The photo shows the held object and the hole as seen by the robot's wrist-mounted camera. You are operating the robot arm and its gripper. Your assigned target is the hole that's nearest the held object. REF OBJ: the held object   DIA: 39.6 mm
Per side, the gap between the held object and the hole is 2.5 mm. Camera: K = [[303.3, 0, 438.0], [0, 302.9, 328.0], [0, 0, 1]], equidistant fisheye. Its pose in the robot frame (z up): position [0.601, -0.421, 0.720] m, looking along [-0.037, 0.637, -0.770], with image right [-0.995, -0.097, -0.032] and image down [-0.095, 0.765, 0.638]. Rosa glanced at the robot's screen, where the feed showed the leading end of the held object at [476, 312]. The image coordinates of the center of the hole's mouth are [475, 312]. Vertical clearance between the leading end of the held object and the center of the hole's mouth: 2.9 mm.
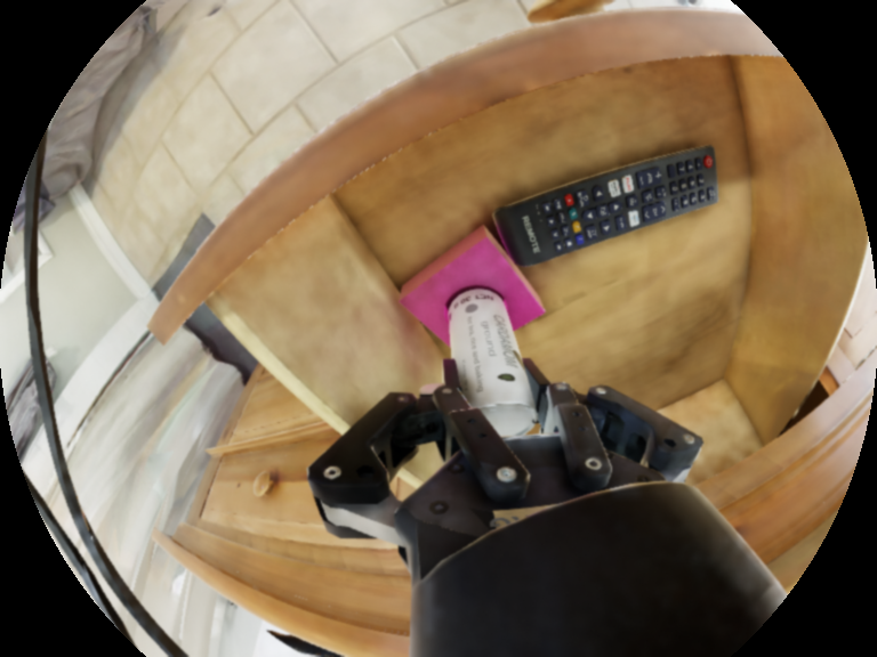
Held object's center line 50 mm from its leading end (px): [487, 366]
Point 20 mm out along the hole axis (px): [477, 330]
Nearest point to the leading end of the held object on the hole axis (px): [476, 314]
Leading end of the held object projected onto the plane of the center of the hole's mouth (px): [476, 309]
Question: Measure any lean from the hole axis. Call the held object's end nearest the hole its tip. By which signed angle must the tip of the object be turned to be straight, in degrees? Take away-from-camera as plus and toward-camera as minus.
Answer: +2°
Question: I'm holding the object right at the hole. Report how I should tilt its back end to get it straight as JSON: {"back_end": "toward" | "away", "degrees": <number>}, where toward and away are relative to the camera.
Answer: {"back_end": "toward", "degrees": 2}
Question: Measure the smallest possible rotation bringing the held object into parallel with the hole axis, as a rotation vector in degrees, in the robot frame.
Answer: [1, 4, 0]
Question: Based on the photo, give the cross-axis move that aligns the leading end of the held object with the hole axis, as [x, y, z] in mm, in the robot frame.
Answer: [-0.1, 2.3, 0.0]
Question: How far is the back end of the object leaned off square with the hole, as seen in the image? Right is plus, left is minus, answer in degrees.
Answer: 3°
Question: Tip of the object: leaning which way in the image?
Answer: Left
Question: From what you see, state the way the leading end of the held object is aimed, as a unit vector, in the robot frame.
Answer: [0.06, -0.01, -1.00]
